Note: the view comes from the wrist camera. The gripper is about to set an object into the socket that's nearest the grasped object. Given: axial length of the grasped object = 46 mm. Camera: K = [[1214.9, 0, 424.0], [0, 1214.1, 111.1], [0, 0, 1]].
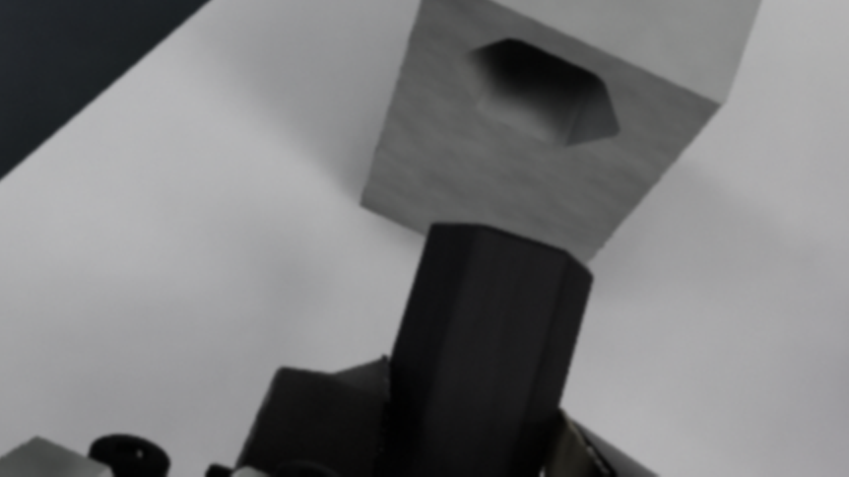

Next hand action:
Swing the object's back end 7 degrees left and 15 degrees toward the camera, pivoting on its leading end. Shift the object 4.9 mm left and 6.1 mm toward the camera. Then guide it straight in.
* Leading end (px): (513, 245)
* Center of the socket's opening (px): (537, 95)
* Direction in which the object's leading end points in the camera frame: [0.29, -0.93, 0.24]
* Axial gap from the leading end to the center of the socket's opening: 18.6 mm
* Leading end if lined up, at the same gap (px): (485, 212)
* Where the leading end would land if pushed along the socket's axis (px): (561, 130)
